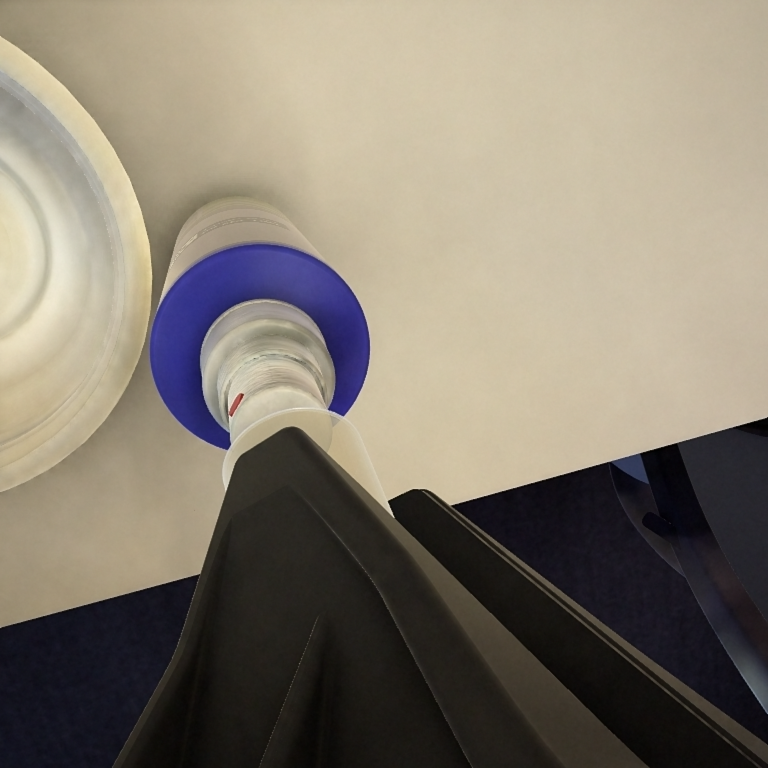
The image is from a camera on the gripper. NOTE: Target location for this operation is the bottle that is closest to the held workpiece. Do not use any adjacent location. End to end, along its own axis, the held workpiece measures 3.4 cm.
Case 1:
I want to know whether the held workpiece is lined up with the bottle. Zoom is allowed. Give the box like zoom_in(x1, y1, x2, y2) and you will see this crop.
zoom_in(160, 340, 400, 580)
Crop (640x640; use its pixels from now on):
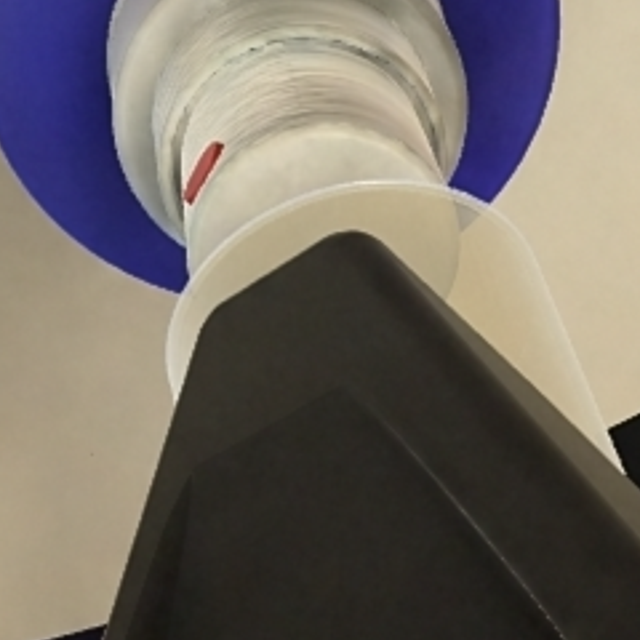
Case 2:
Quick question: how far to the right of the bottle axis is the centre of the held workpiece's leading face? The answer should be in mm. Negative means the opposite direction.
0.7
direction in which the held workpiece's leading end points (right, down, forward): [-0.29, -0.56, 0.77]
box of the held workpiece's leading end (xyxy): [166, 177, 544, 473]
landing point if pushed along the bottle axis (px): [339, 258]
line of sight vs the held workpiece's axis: 42°
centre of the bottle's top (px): [326, 256]
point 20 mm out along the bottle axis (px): [362, 395]
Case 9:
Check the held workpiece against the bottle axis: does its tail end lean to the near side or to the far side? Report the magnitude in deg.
far side, 17°
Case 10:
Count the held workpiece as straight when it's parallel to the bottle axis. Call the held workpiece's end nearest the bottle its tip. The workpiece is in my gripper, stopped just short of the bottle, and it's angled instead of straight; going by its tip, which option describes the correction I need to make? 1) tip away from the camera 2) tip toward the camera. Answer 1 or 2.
1
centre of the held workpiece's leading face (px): [359, 332]
